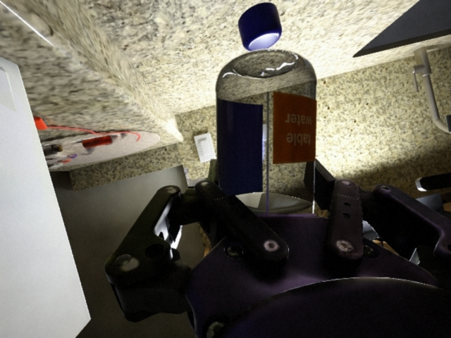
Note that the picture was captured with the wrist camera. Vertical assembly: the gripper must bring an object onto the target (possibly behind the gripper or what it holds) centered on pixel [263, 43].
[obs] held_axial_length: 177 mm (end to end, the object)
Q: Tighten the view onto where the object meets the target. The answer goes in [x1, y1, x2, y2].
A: [150, 0, 430, 280]
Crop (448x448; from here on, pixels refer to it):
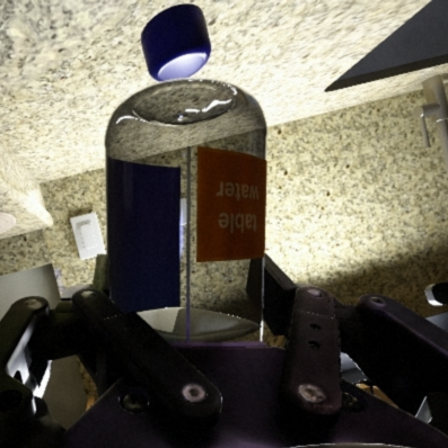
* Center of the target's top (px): (181, 68)
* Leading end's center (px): (183, 104)
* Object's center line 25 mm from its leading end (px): (182, 162)
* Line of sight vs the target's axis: 64.0°
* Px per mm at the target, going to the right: 2.2
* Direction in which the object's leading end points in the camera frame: [-0.01, -1.00, -0.10]
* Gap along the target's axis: 22.2 mm
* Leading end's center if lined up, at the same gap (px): (192, 114)
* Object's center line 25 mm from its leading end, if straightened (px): (196, 159)
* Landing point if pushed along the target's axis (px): (170, 54)

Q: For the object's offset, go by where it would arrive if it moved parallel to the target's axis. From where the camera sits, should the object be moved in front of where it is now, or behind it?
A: behind

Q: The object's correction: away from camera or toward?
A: Away from the camera.

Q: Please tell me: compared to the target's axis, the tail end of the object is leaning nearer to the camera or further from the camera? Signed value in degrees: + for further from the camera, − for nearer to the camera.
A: 0.6
